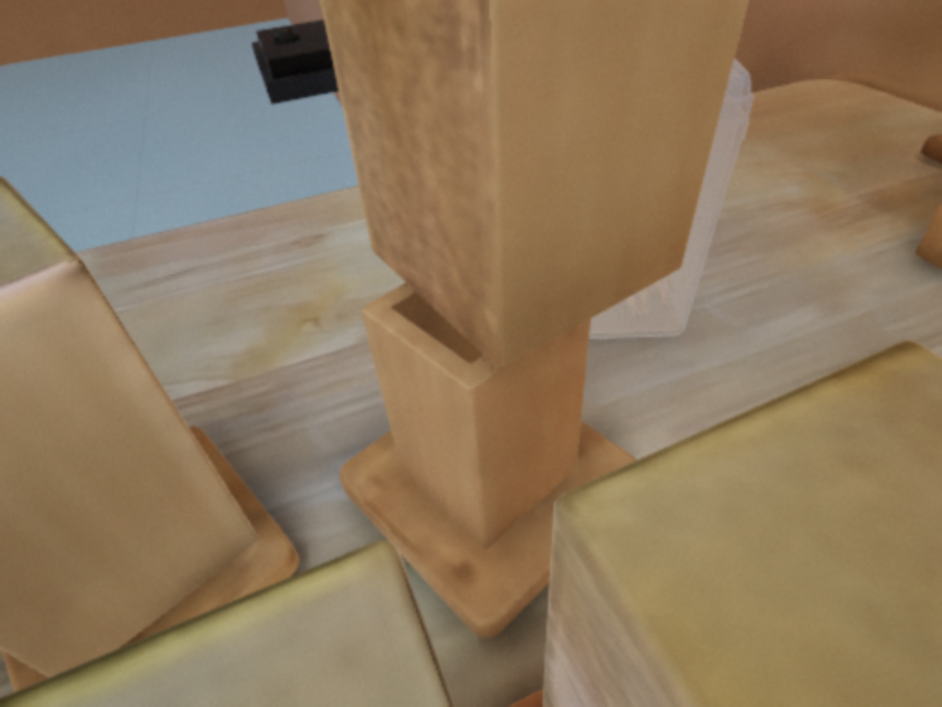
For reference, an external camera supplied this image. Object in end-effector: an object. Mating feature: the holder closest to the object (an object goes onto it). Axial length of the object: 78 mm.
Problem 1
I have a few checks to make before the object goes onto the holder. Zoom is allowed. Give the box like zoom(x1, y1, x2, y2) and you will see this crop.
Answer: zoom(230, 0, 810, 580)
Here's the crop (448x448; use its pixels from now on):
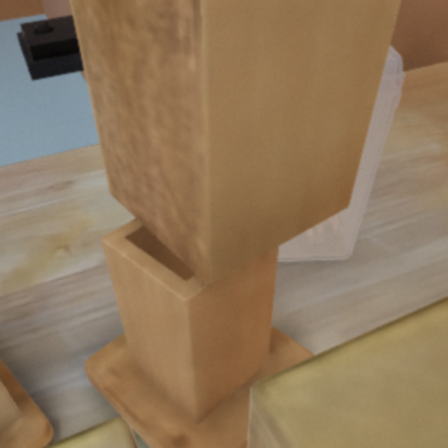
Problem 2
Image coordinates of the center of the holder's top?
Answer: (189, 234)
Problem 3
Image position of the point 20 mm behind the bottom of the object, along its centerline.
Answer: (224, 123)
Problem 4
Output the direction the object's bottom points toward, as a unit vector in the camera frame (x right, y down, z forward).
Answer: [0.06, 0.71, 0.70]
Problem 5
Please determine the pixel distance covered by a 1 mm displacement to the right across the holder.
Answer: 4.2
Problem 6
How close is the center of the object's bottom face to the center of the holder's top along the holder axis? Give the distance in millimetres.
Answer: 3.2 mm
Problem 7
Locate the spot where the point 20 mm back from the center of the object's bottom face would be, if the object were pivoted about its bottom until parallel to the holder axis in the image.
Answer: (223, 122)
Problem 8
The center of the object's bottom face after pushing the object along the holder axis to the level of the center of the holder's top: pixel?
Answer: (224, 210)
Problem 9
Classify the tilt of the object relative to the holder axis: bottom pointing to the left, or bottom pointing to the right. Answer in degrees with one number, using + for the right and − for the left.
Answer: -1
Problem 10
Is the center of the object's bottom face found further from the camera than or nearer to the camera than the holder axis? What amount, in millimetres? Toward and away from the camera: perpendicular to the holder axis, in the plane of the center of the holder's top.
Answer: 8.9 mm further
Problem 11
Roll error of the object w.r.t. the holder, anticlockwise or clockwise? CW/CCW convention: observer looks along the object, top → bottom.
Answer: clockwise
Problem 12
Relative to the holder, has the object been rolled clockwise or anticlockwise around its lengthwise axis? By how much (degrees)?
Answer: 8 degrees clockwise
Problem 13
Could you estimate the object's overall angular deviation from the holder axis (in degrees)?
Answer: 1
